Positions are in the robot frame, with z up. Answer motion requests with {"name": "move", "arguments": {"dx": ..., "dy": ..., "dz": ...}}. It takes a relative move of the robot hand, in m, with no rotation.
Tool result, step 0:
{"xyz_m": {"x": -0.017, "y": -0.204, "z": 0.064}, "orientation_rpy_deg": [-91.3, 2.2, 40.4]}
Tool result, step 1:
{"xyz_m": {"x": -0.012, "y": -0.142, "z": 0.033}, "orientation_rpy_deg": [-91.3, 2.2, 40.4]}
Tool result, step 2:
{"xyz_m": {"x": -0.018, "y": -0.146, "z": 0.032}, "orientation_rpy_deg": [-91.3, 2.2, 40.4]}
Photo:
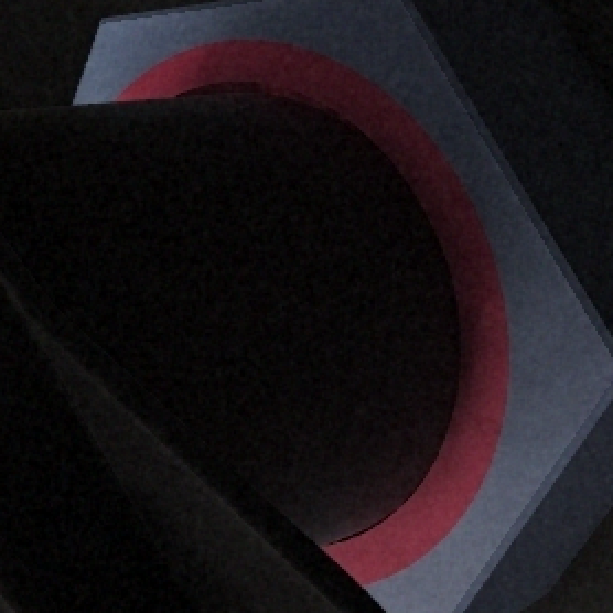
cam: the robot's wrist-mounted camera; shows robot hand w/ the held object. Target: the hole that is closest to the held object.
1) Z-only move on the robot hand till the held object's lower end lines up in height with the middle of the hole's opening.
{"name": "move", "arguments": {"dx": 0.000, "dy": 0.000, "dz": -0.002}}

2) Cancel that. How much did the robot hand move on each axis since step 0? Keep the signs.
{"x": -0.001, "y": 0.058, "z": -0.032}

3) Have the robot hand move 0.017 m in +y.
{"name": "move", "arguments": {"dx": 0.000, "dy": 0.017, "dz": 0.000}}
